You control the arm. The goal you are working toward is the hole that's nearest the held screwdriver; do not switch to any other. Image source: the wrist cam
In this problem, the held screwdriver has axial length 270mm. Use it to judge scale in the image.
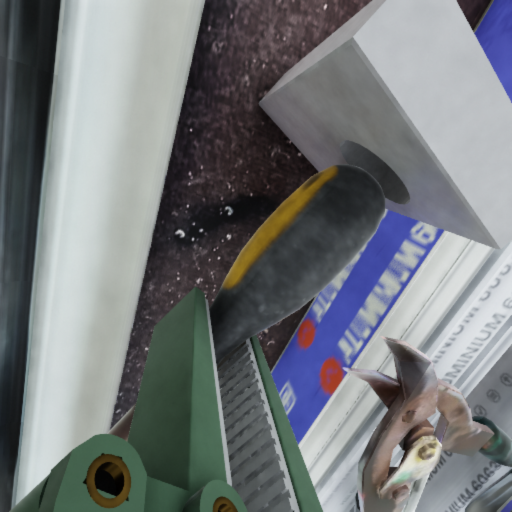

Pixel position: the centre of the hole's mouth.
(372, 173)
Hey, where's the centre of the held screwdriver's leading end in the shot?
(368, 178)
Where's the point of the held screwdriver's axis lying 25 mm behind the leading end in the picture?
(319, 228)
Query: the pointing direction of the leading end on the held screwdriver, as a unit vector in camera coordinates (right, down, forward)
[0.69, -0.72, -0.05]
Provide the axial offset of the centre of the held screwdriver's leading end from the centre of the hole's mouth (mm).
0.7
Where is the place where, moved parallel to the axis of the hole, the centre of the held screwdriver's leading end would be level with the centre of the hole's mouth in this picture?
(369, 176)
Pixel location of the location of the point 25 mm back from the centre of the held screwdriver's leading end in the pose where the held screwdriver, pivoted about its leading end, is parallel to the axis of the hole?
(318, 228)
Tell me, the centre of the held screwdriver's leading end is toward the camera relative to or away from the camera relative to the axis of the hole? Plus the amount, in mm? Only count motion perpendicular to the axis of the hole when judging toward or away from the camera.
5.4 mm away
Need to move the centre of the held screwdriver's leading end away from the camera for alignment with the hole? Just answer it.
no
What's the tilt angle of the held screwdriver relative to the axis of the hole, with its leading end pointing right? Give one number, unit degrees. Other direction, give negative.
-1
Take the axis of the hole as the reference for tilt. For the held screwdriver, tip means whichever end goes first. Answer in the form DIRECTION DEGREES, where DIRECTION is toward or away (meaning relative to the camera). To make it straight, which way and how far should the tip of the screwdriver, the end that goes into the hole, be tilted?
toward 5
